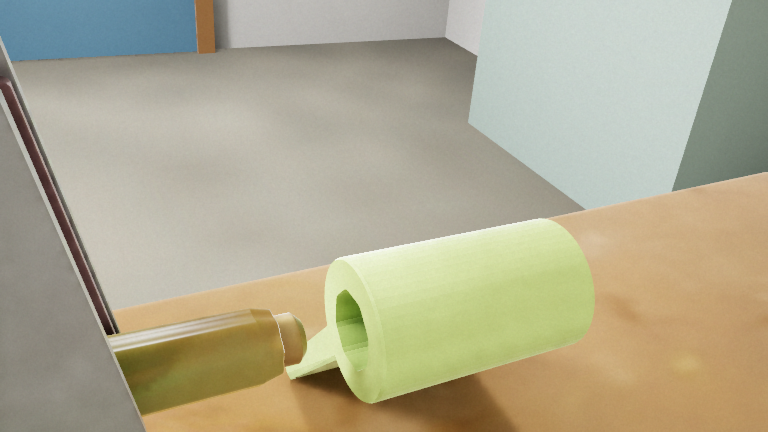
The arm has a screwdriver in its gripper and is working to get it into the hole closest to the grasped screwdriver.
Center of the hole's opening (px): (351, 330)
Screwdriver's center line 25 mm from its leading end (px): (168, 366)
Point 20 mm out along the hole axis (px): (254, 354)
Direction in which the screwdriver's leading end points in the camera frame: [0.89, -0.14, 0.43]
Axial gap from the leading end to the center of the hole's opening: 10.8 mm
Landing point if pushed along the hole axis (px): (351, 324)
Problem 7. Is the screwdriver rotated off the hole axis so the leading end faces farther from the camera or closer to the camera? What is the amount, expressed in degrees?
Farther, 1°
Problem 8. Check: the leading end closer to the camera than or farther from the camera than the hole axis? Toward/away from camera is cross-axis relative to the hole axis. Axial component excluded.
Closer
